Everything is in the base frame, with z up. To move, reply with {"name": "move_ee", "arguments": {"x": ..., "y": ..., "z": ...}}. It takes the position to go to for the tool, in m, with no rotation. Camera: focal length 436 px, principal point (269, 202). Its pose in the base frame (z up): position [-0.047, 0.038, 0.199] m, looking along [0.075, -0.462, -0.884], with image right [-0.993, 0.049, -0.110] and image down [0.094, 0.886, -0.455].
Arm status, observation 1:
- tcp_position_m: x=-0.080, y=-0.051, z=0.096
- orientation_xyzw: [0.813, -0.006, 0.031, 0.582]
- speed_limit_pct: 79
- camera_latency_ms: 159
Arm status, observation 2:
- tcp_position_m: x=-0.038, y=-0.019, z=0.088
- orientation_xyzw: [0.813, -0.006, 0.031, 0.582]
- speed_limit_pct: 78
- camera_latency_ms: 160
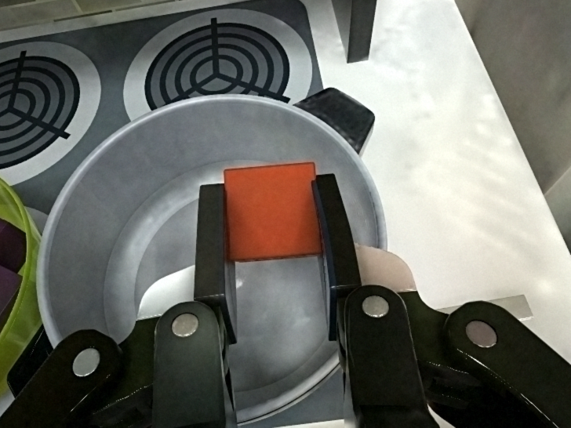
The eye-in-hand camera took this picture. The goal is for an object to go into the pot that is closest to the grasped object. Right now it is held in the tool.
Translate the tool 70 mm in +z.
{"name": "move_ee", "arguments": {"x": -0.038, "y": -0.019, "z": 0.158}}
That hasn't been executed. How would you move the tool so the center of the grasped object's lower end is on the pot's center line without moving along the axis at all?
{"name": "move_ee", "arguments": {"x": -0.013, "y": -0.024, "z": 0.088}}
